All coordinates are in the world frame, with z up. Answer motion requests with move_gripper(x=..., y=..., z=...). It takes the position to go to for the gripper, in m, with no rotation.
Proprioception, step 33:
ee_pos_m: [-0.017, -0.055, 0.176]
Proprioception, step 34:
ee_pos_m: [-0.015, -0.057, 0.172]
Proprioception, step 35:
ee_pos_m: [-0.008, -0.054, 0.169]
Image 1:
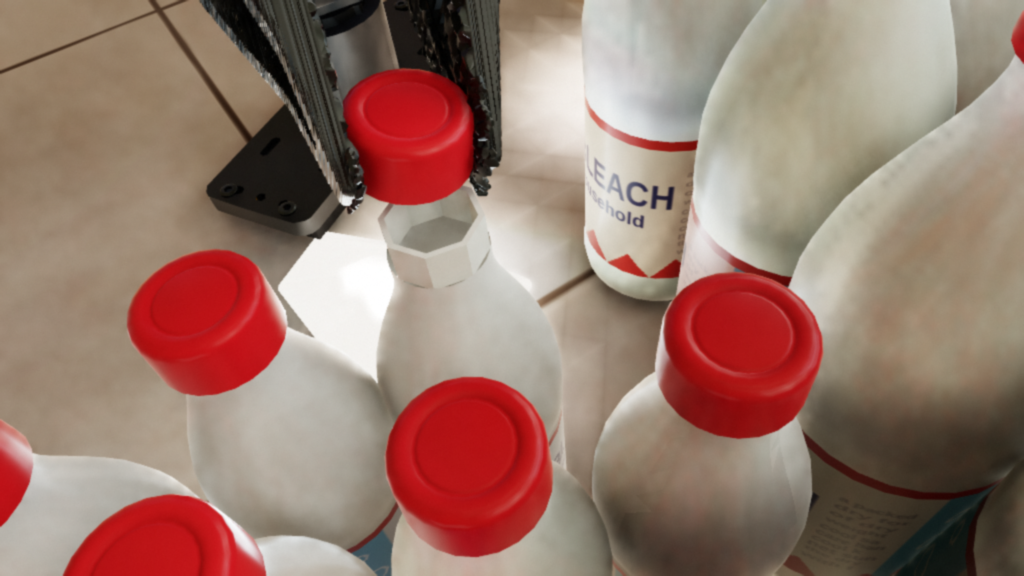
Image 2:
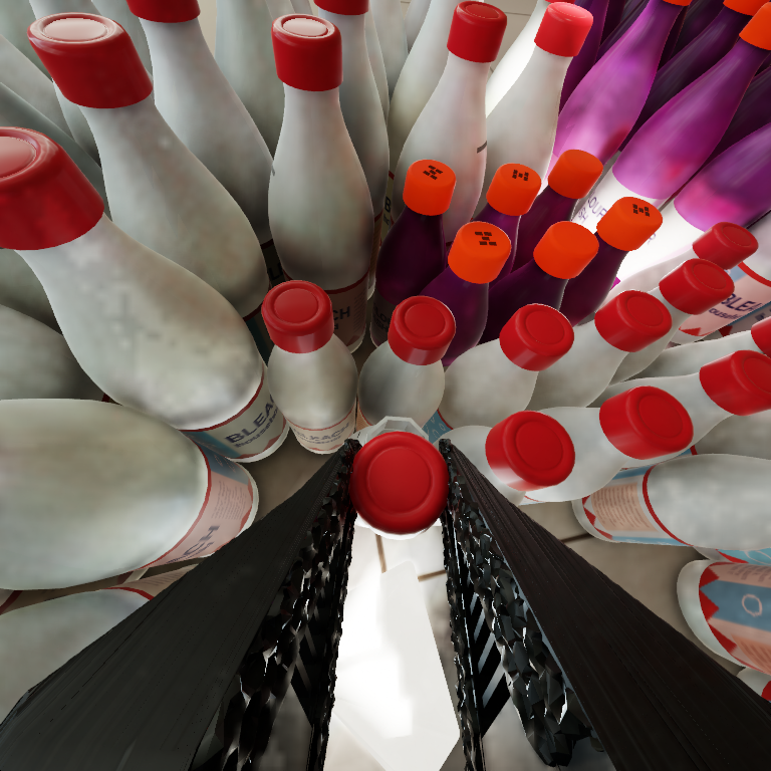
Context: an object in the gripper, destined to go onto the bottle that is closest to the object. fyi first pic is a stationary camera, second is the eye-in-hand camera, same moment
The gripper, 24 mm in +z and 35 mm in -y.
move_gripper(x=-0.008, y=-0.089, z=0.193)
